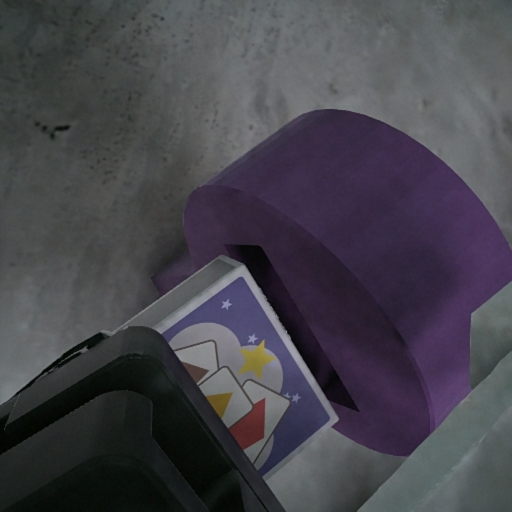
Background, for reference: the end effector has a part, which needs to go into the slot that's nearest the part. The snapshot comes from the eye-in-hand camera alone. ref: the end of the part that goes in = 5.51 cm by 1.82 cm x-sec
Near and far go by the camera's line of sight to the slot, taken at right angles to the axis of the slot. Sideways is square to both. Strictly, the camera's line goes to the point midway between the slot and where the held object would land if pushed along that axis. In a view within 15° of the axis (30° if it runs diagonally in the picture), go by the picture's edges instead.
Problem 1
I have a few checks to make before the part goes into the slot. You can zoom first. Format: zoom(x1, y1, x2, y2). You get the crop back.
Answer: zoom(130, 220, 420, 510)
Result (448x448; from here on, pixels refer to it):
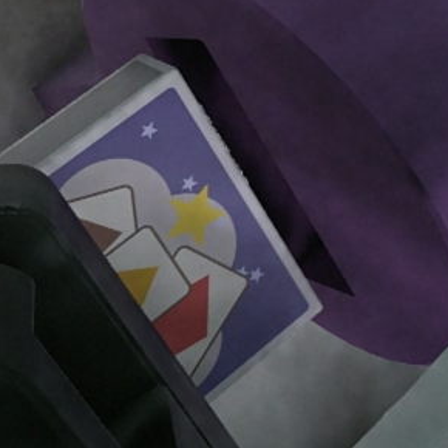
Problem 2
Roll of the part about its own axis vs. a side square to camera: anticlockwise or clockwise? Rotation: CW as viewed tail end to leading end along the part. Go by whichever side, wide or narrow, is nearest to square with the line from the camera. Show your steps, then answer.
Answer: Across its leading end, its midline runs from [160, 57] to [303, 289]
Square to the camera, that would run from [145, 60] to [329, 303]
So it's rolled about 27° clockwise
Final answer: clockwise
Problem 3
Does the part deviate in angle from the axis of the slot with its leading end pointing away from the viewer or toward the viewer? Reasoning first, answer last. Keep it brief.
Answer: Leading end at [235, 179]
20 mm back along its center line: [147, 246]
If it were straight, that would be at [155, 252]
The difference has a component of 4.1 px away from the viewer
At about 1.34 px/mm, that's 4.1 / 1.34 = 3.1 mm
Its tail end leans asin(3.1 / 20) = 9° that way, so its leading end points toward the viewer
Final answer: toward
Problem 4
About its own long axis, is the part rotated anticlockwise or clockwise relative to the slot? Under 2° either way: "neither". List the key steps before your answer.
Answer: Across its leading end, its midline runs from [160, 57] to [303, 289]
Matched to the slot, that would run from [159, 57] to [304, 290]
So it's rolled about 1° clockwise
Final answer: neither
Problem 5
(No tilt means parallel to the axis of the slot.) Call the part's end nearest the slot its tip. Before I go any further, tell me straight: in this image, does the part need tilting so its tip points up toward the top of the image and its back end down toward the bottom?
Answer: Yes
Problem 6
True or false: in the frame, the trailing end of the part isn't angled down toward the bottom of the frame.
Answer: True
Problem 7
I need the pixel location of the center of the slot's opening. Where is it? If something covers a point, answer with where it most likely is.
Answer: [249, 167]
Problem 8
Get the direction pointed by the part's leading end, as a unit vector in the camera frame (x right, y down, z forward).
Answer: [0.79, -0.57, 0.23]
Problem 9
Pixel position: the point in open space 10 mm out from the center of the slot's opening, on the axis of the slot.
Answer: [211, 202]
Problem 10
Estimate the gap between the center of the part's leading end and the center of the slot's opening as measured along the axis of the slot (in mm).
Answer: 3.8 mm
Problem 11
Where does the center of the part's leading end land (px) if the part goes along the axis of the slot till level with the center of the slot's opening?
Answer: [249, 166]
